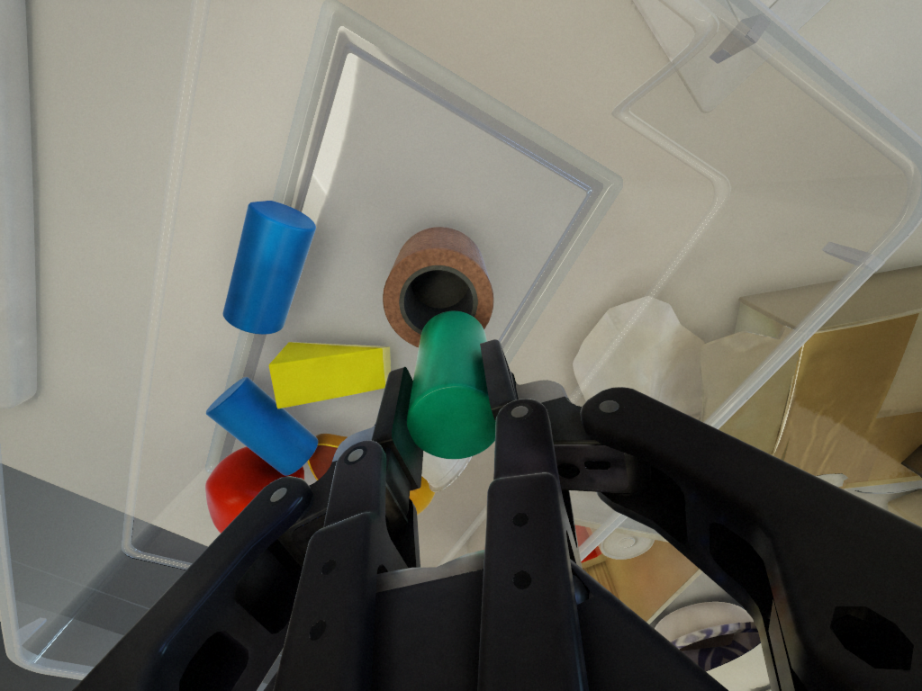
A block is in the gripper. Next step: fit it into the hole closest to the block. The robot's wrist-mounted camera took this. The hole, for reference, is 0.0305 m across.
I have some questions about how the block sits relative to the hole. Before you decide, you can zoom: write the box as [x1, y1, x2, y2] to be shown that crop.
[320, 190, 610, 480]
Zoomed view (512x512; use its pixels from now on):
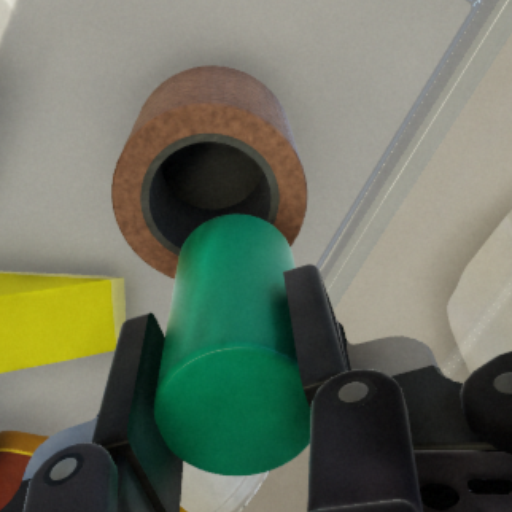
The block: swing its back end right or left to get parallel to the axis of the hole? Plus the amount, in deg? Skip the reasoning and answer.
0°
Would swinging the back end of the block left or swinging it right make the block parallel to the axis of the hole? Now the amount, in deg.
0°
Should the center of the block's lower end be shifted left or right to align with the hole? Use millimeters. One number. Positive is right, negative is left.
-6.7
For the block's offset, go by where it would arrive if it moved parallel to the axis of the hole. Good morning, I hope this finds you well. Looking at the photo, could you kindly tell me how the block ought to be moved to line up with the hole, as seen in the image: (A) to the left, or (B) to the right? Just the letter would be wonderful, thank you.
A
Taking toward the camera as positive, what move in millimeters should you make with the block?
14.2 mm
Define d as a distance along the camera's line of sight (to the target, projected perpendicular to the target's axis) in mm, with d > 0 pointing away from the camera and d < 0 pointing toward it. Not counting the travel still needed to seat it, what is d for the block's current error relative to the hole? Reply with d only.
14.2
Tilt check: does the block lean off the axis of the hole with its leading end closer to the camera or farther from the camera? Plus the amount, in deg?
farther, 1°
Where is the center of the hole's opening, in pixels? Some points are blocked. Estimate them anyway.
[210, 201]
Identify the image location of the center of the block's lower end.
[235, 264]
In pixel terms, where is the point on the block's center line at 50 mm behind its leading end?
[237, 385]
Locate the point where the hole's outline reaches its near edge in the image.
[210, 141]
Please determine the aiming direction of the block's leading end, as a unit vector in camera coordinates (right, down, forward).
[-0.02, -0.46, 0.89]
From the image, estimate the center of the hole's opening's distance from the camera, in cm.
16.5 cm
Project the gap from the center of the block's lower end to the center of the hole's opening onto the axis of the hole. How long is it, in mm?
6.7 mm
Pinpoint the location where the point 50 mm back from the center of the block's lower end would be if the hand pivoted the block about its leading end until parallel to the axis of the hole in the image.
[238, 390]
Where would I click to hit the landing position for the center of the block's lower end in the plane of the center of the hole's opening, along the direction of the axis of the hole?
[235, 253]
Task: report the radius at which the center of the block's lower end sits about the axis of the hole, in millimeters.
15.7 mm
